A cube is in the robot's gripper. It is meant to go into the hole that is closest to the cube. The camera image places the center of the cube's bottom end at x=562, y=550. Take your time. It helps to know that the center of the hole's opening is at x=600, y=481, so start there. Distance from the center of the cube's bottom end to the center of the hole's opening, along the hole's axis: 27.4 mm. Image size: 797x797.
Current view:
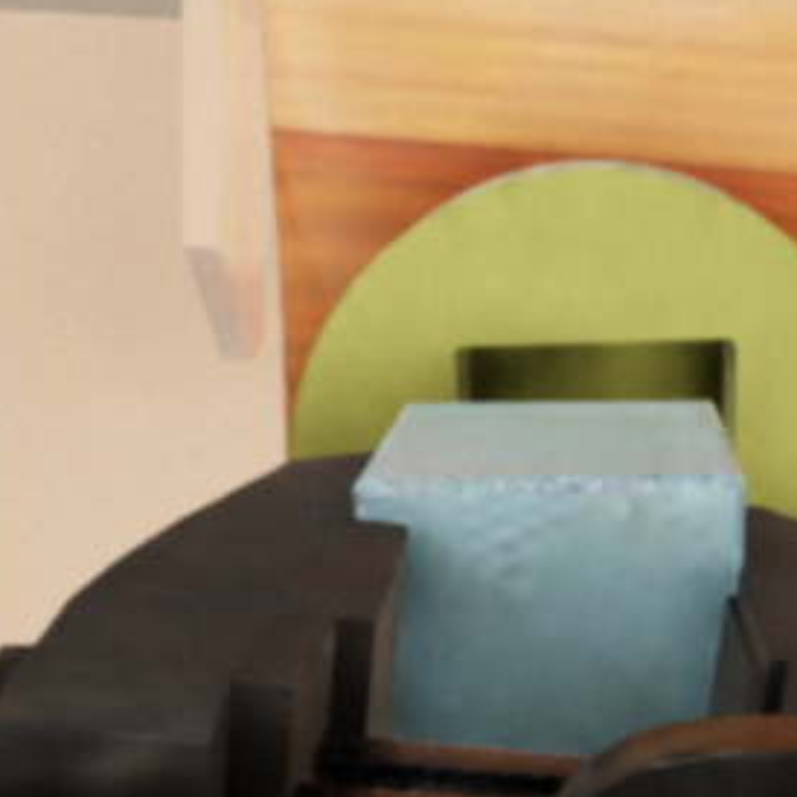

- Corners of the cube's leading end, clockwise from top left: x=404, y=398, x=714, y=398, x=707, y=690, x=416, y=696
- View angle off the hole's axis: 16°
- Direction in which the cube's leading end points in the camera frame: [-0.10, -0.27, 0.96]

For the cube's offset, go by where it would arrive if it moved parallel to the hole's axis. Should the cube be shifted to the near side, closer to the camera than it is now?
No

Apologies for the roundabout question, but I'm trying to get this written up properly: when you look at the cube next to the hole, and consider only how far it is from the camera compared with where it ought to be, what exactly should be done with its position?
Move it farther from the camera

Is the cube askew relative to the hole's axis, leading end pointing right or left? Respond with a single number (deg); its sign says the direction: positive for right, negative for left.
0

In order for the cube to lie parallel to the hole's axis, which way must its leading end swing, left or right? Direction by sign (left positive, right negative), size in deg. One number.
0

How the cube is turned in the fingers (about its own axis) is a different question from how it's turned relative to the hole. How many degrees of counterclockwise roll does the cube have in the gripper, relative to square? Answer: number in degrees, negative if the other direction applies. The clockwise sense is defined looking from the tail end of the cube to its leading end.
+7

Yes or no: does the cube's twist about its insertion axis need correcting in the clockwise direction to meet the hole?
No

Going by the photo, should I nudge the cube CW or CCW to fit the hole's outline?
Nudge it 2° CCW.

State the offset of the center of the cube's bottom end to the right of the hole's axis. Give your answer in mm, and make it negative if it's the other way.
-4

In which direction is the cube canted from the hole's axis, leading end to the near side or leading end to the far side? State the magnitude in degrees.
0°
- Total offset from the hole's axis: 4 mm
